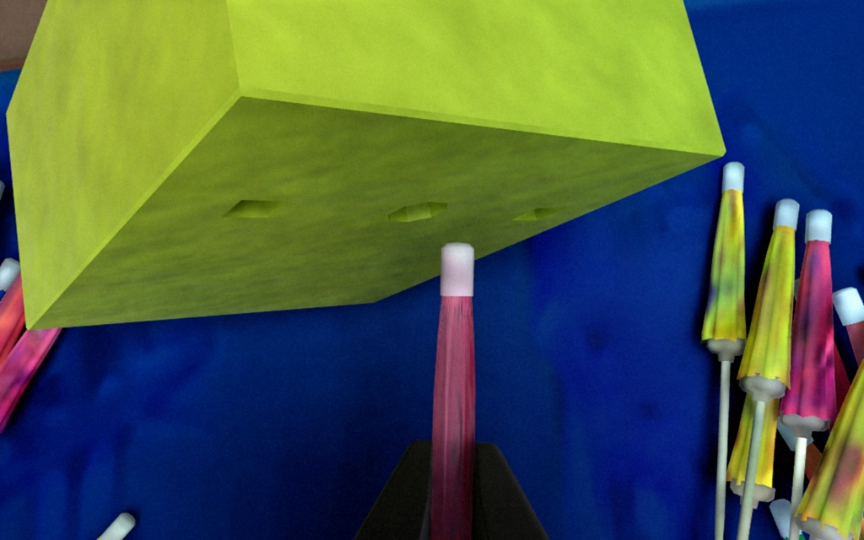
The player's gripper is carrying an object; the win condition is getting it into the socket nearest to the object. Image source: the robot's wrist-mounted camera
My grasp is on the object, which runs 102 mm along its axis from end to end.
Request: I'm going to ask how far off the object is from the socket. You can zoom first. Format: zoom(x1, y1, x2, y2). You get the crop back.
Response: zoom(320, 160, 610, 450)
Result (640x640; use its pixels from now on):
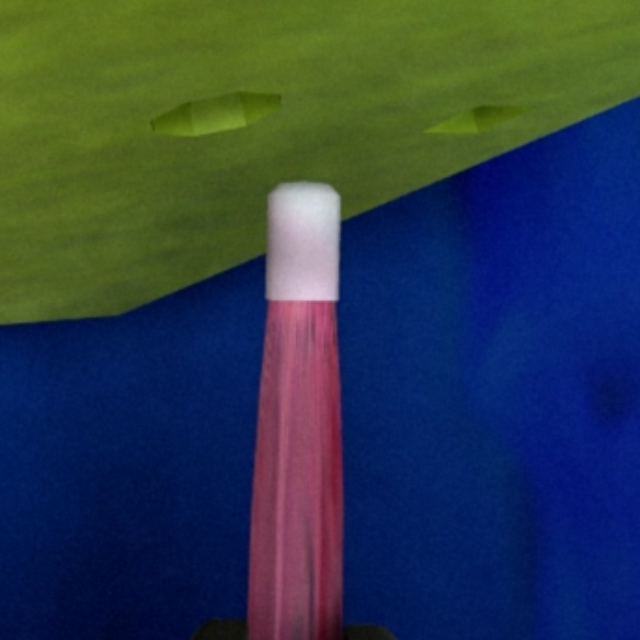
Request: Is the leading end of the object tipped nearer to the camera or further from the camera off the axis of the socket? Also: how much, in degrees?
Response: 10 degrees nearer
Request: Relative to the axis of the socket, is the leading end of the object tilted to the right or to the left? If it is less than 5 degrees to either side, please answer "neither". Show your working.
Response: Leading end at [304, 181]
20 mm back along its center line: [297, 466]
If it were straight, that would be at [363, 463]
The difference has a component of 64.7 px to the left
At about 14.45 px/mm, that's 64.7 / 14.45 = 4.5 mm
Its tail end leans asin(4.5 / 20) = 13° that way, so its leading end points to the right
Final answer: right
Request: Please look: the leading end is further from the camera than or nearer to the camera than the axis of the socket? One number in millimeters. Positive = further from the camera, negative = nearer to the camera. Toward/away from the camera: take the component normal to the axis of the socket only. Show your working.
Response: Leading end at [304, 181], socket at [216, 114]
Gap along the axis ≈ 5.4 mm
Pushed straight in, it lands at [289, 108]
Its miss has a component of 8.2 px further from the camera
Scale that way ≈ 3.7 px/mm
Offset = 8.2 / 3.7 = 2.2 mm
Final answer: 2.2
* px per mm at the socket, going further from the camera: 3.8
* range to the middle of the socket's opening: 11.0 cm
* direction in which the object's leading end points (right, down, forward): [0.02, -1.00, 0.01]
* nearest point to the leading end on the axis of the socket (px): [231, 189]
